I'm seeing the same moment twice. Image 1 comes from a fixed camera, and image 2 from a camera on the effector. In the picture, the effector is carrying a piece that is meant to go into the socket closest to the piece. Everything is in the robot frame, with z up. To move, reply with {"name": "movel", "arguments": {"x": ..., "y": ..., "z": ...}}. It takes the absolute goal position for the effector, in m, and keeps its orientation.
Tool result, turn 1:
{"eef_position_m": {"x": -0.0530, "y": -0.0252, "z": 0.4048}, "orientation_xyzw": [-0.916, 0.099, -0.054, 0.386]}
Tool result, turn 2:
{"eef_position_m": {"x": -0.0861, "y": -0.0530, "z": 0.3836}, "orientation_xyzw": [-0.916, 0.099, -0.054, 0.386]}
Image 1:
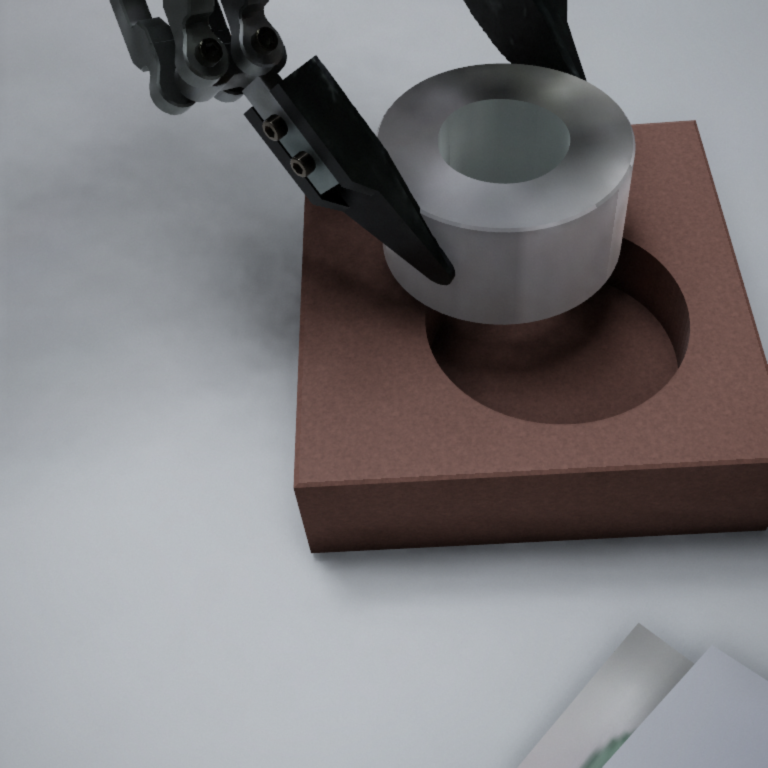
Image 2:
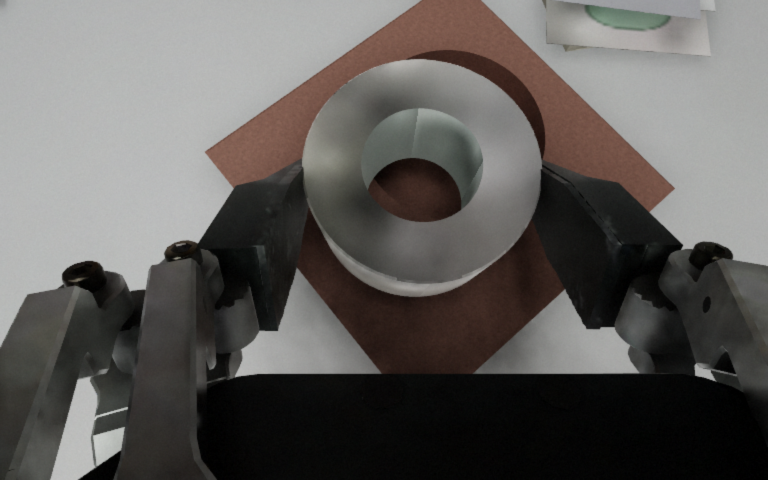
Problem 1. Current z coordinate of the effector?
0.3836
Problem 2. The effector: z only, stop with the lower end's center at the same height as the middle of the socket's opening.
{"name": "movel", "arguments": {"x": -0.0861, "y": -0.0530, "z": 0.3827}}
